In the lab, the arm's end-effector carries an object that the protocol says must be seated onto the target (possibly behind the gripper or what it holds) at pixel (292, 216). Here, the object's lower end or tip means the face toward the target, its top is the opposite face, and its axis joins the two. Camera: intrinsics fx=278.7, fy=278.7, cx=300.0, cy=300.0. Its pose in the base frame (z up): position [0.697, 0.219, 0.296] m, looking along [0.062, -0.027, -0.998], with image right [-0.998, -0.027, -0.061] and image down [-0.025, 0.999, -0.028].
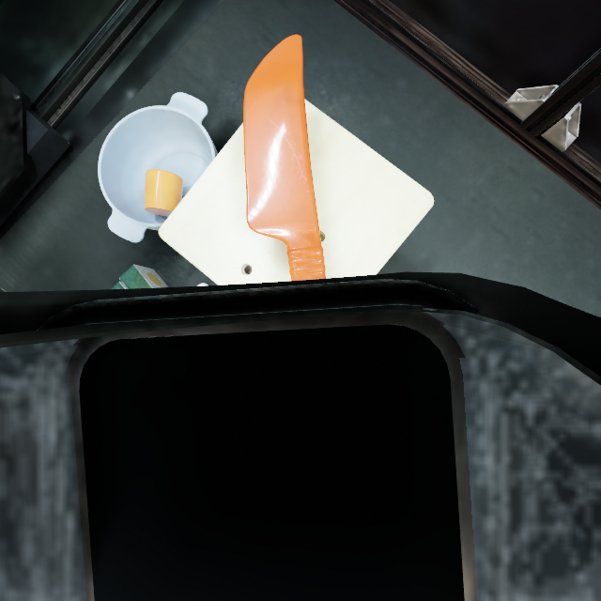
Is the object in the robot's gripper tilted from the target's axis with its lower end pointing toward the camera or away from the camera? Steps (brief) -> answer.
If it were straight, the object would be seen about 19° from end-on
It's seen about 15° from end-on
Its top leans 19 - 15 = 4° toward the camera, so its lower end points away from the camera
Answer: Away
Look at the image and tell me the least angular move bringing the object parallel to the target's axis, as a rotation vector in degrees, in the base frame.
[4, 1, 0]
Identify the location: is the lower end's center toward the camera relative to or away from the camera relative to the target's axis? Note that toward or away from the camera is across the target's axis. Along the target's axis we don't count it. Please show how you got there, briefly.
Lower end at (302, 212), target at (292, 216)
Gap along the axis ≈ 36.2 mm
Pushed straight on, it lands at (304, 229)
Its miss has a component of 15.5 px toward the camera
Scale that way ≈ 1.34 px/mm
Offset = 15.5 / 1.34 = 11.6 mm
Answer: Toward
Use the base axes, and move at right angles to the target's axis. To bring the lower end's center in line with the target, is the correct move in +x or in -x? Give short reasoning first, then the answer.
Move right ≈ -6.9 mm, along [-0.97, -0.24, 0.00]
Move away from the camera ≈ 11.6 mm, along [0.24, -0.97, 0.00]
x: -6.9 × -0.97 + 11.6 × 0.24 = 9.5 mm
Answer: +x
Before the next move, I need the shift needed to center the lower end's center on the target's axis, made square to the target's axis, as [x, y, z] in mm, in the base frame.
[9.4, -9.6, 0.0]
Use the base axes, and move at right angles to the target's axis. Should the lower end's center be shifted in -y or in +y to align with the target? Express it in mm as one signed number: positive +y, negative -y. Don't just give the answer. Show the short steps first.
Move right ≈ -6.9 mm, along [-0.97, -0.24, 0.00]
Move away from the camera ≈ 11.6 mm, along [0.24, -0.97, 0.00]
y: -6.9 × -0.24 + 11.6 × -0.97 = -9.6 mm
Answer: -9.6
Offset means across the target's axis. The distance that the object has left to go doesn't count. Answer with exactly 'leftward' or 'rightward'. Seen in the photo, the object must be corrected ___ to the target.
leftward
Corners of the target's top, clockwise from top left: (277, 76), (439, 197), (308, 360), (153, 233)
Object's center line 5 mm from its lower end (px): (301, 209)
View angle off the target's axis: 19°
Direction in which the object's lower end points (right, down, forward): [0.05, -0.04, 1.00]
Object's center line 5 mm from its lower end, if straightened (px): (301, 209)
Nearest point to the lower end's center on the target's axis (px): (287, 196)
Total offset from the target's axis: 13.5 mm
